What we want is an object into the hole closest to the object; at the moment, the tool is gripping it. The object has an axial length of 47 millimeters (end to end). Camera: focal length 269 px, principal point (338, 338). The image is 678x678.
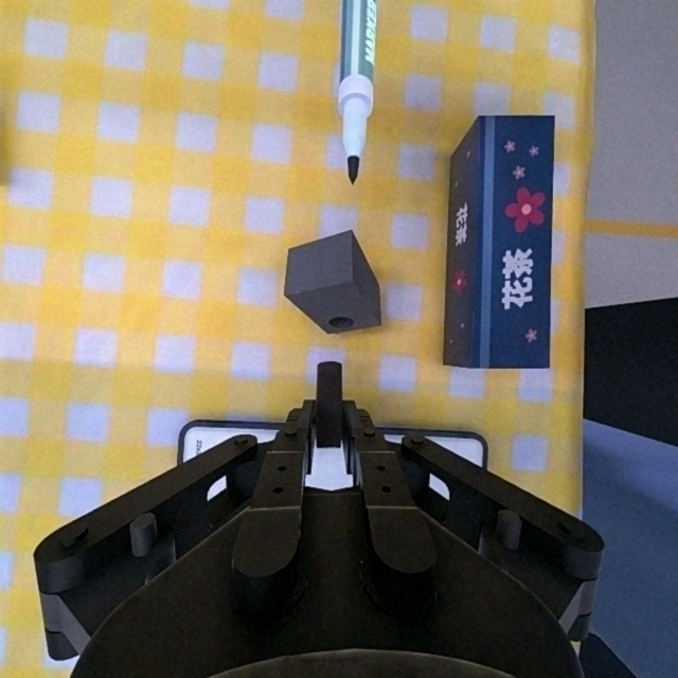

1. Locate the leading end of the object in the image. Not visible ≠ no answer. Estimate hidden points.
(329, 364)
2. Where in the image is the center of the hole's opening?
(341, 322)
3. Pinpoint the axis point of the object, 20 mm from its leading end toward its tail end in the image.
(329, 397)
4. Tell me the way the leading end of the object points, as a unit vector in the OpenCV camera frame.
[-0.01, -0.89, 0.46]
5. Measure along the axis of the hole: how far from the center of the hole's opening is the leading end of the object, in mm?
28 mm
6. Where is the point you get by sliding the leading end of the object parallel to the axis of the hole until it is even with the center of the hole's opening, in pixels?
(330, 323)
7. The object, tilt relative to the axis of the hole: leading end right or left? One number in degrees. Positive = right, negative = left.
-1
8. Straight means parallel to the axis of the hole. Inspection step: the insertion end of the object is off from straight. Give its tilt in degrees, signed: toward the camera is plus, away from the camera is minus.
-5°
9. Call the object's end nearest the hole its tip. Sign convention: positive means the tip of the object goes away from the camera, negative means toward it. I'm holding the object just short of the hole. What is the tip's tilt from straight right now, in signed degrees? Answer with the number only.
5
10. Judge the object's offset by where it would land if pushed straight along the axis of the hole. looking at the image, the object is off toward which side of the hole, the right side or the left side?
the left side
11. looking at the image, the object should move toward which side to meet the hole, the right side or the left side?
the right side
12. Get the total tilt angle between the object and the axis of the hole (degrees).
5°
